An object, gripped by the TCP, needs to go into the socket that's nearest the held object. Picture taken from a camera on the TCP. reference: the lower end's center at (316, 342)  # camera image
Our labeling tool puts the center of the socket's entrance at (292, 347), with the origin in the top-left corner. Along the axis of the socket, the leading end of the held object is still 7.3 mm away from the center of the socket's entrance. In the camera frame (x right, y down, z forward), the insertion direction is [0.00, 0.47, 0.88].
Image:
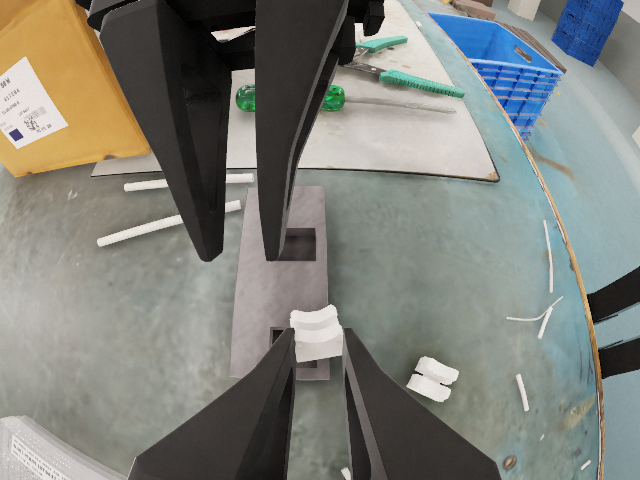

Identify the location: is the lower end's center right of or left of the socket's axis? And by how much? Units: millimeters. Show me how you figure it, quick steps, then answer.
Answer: Lower end at (316, 342), socket at (292, 347)
Gap along the axis ≈ 7.3 mm
Pushed straight in, it lands at (317, 344)
Its miss has a component of 24.3 px right
Scale that way ≈ 2.28 px/mm
Offset = 24.3 / 2.28 = 10.7 mm
So: Right, 10.7 mm

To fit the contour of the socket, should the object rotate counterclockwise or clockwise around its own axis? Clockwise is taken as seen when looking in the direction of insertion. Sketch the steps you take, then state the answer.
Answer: Across its lower end, its midline runs from (293, 346) to (339, 338)
Matched to the socket, that would run from (293, 342) to (340, 342)
So it's rolled about 10° counterclockwise
So: Clockwise

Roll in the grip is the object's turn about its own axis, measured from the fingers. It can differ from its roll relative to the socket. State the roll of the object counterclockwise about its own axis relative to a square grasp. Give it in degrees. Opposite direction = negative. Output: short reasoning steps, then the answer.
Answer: Across its lower end, its midline runs from (293, 346) to (339, 338)
Square in the fingers, that would run from (293, 342) to (340, 342)
So it's rolled about 11° counterclockwise
So: 11

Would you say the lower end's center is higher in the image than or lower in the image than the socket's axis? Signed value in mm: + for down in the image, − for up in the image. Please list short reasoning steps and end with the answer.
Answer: Lower end at (316, 342), socket at (292, 347)
Gap along the axis ≈ 7.3 mm
Pushed straight in, it lands at (317, 344)
Its miss has a component of 2.6 px up in the image
Scale that way ≈ 2.22 px/mm
Offset = 2.6 / 2.22 = 1.2 mm
So: -1.2

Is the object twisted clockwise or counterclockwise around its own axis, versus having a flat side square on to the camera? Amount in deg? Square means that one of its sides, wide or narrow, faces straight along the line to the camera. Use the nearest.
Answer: Counterclockwise, 8°

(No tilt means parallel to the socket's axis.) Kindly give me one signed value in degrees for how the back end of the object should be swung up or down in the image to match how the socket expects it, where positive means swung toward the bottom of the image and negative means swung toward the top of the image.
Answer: +27°

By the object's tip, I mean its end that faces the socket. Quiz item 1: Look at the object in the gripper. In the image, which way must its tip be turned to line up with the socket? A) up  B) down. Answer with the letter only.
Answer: A

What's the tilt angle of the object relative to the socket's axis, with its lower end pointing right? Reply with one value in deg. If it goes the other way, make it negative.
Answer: 1
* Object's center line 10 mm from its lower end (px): (316, 328)
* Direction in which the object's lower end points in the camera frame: [0.02, 0.82, 0.57]
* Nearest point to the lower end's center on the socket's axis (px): (291, 345)
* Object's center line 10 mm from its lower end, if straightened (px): (316, 339)
